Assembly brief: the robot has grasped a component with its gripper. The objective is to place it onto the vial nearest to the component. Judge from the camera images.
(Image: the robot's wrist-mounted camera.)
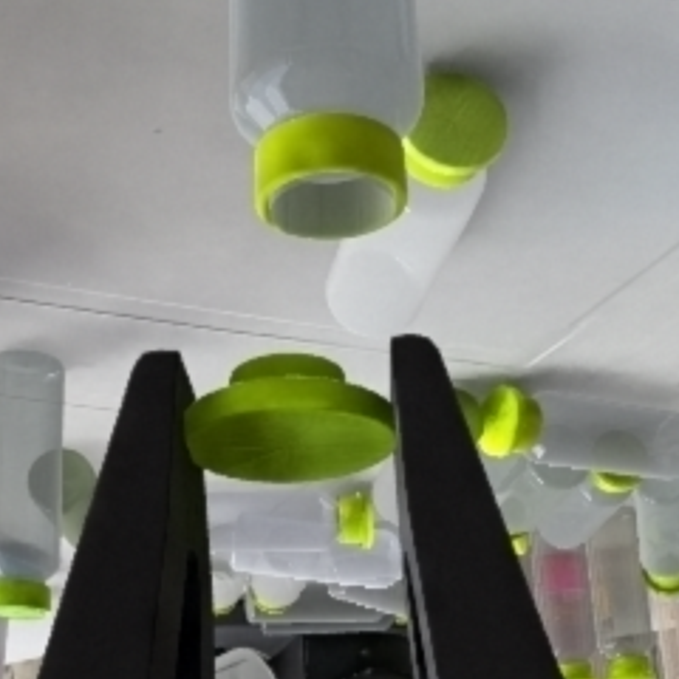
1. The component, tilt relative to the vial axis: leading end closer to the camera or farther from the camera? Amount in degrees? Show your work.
If it were straight, the component would be seen about 68° from end-on
It's seen about 66° from end-on
Its back end leans 68 - 66 = 2° closer to the camera, so its leading end points farther from the camera
So: 2 degrees farther

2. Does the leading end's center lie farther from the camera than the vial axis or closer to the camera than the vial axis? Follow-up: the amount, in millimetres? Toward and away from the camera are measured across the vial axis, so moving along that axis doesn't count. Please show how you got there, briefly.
Leading end at (287, 375), vial at (332, 206)
Gap along the axis ≈ 18.6 mm
Pushed straight on, it lands at (279, 180)
Its miss has a component of 28.4 px closer to the camera
Scale that way ≈ 5.47 px/mm
Offset = 28.4 / 5.47 = 5.2 mm
So: 5.2 mm closer

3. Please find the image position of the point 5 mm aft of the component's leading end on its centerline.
(289, 431)

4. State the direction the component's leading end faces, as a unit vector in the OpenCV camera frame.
[-0.05, -0.85, 0.53]

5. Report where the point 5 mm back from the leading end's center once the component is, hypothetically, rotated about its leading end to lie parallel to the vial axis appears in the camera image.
(289, 432)

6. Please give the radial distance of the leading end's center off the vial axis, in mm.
7.0
